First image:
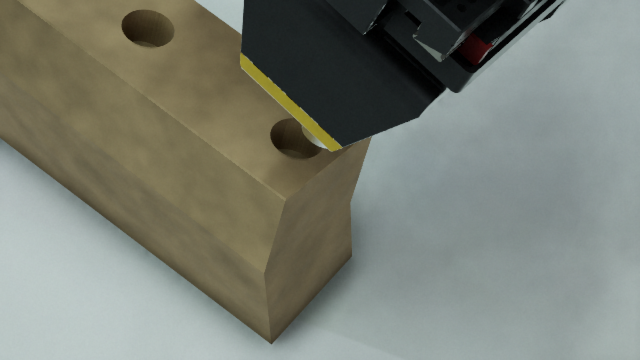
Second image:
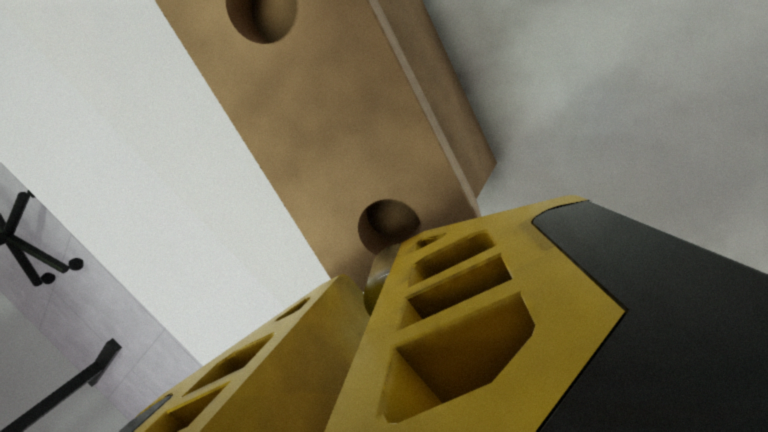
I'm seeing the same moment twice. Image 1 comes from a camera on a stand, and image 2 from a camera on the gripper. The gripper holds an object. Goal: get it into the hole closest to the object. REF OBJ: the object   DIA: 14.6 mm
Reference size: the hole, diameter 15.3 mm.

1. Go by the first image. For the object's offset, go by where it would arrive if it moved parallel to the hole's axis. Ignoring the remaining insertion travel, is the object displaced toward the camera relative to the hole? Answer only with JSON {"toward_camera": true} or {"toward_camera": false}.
{"toward_camera": true}
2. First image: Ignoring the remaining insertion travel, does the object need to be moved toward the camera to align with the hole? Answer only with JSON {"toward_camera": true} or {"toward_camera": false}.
{"toward_camera": false}
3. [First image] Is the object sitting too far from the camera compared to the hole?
No
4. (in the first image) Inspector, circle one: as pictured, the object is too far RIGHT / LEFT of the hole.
Right
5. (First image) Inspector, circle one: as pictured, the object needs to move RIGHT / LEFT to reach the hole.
Left
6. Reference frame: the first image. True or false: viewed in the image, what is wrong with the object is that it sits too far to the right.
True
